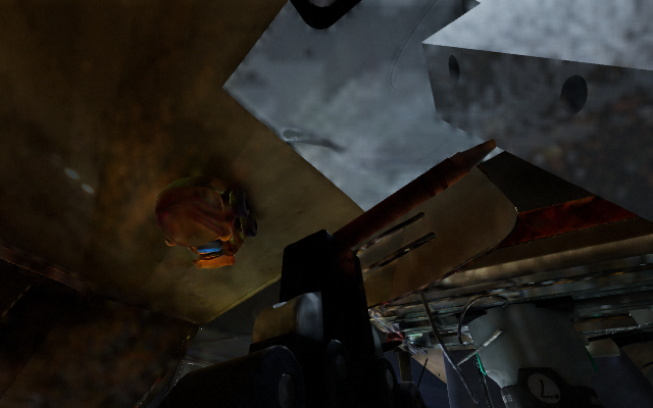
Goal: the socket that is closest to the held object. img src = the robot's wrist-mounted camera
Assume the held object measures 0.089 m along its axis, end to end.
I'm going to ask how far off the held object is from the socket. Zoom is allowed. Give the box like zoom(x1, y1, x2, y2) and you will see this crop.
zoom(330, 30, 620, 320)
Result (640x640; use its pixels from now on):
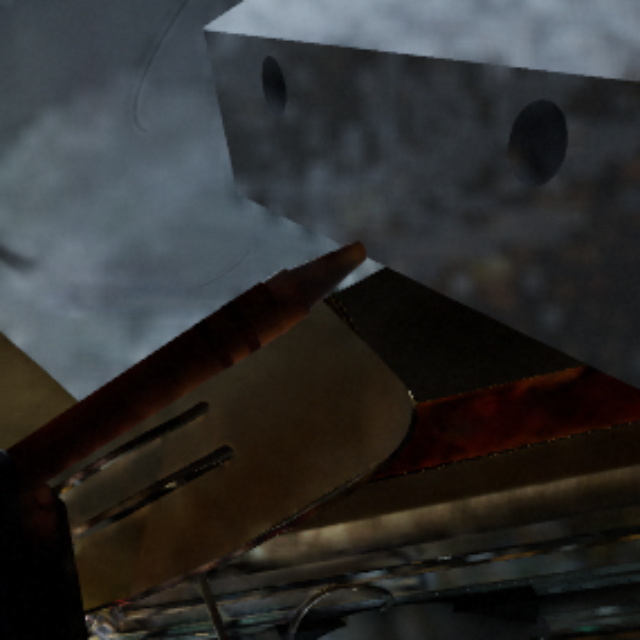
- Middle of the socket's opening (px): [536, 145]
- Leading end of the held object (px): [362, 249]
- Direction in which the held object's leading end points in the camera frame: [0.79, -0.56, -0.26]
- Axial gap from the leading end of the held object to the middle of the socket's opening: 28.6 mm
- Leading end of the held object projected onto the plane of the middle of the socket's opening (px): [538, 143]
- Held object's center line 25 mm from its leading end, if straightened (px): [217, 337]
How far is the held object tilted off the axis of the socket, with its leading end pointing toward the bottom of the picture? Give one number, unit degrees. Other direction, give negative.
-2
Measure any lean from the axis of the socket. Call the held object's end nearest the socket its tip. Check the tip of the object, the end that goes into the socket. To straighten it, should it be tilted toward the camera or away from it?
Away from it
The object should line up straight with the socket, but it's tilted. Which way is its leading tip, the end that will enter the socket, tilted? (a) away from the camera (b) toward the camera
b
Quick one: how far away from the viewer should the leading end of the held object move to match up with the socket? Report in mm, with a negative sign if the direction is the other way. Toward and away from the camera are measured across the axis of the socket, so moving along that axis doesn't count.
+0.4
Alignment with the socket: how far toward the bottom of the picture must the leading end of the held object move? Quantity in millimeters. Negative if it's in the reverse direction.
+0.1
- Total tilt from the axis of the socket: 11 deg
